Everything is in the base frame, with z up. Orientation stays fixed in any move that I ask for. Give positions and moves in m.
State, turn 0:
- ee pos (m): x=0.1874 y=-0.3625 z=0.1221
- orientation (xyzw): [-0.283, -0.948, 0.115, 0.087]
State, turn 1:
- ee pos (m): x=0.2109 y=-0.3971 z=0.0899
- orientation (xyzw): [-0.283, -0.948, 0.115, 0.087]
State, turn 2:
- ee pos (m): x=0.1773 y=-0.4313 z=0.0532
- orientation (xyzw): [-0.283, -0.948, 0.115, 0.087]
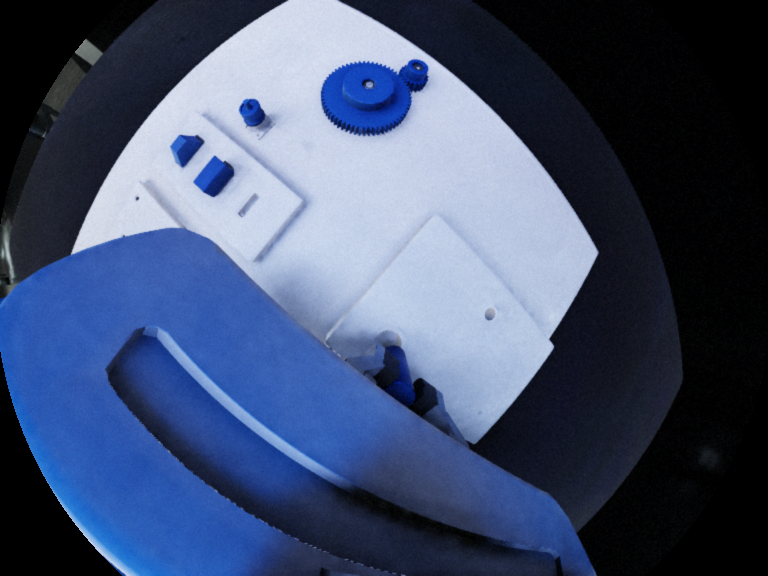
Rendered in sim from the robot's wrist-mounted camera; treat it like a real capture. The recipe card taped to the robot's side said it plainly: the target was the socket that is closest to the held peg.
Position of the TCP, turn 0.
x=0.1874 y=-0.3625 z=0.1221

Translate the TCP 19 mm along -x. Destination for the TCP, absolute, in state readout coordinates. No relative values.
x=0.1583 y=-0.4313 z=0.0532
